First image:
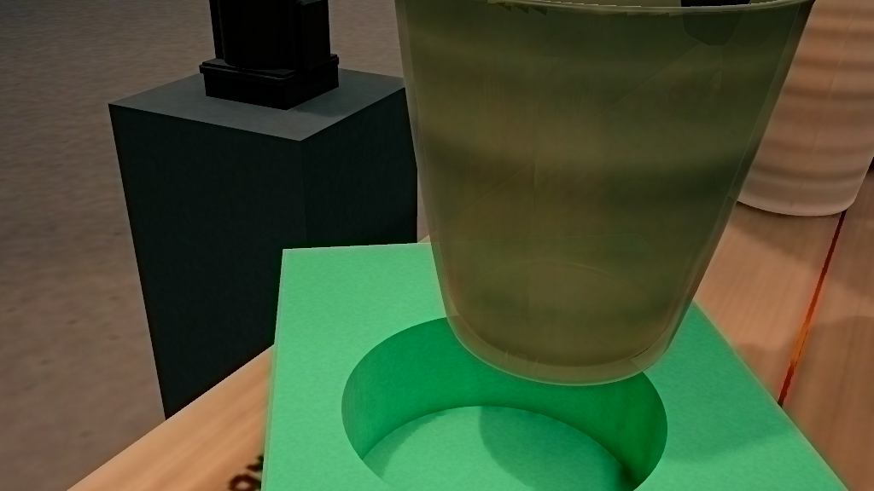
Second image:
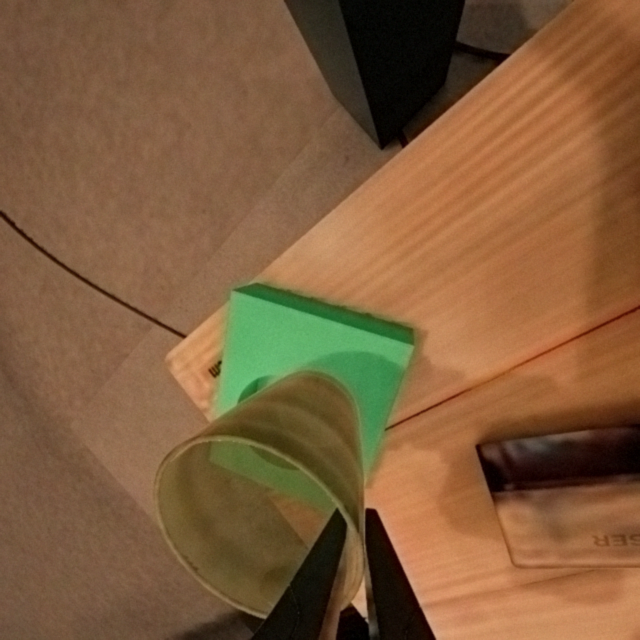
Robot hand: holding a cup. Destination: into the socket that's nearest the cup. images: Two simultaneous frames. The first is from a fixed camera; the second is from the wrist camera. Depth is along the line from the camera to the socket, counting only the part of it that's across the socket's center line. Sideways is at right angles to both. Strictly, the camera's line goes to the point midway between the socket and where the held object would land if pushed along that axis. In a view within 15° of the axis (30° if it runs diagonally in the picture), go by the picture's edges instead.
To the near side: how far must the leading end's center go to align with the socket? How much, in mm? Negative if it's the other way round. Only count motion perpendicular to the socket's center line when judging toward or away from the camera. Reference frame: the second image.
-26.0

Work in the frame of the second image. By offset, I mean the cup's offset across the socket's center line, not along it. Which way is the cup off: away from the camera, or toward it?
toward

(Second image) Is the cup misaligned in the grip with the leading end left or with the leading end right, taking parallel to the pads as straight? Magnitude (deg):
right, 7°

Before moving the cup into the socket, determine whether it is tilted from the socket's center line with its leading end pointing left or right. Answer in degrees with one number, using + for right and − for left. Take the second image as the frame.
0

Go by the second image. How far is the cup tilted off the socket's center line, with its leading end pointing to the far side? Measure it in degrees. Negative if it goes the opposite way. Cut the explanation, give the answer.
0

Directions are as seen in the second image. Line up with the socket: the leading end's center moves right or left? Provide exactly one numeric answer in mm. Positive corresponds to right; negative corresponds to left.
-11.7

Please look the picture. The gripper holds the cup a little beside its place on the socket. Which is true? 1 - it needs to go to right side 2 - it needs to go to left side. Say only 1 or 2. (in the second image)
2
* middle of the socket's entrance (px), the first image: (502, 399)
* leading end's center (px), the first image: (556, 321)
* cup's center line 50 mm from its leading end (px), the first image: (578, 125)
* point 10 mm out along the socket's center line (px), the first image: (505, 361)
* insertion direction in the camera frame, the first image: [-0.02, 0.89, 0.46]
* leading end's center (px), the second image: (315, 409)
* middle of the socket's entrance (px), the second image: (284, 424)
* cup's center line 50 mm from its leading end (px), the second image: (283, 469)
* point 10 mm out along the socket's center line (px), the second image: (278, 433)
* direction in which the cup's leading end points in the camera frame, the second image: [0.27, -0.26, 0.93]
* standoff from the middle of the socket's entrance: 4.7 mm
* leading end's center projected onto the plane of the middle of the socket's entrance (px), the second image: (317, 405)
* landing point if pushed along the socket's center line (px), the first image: (555, 337)
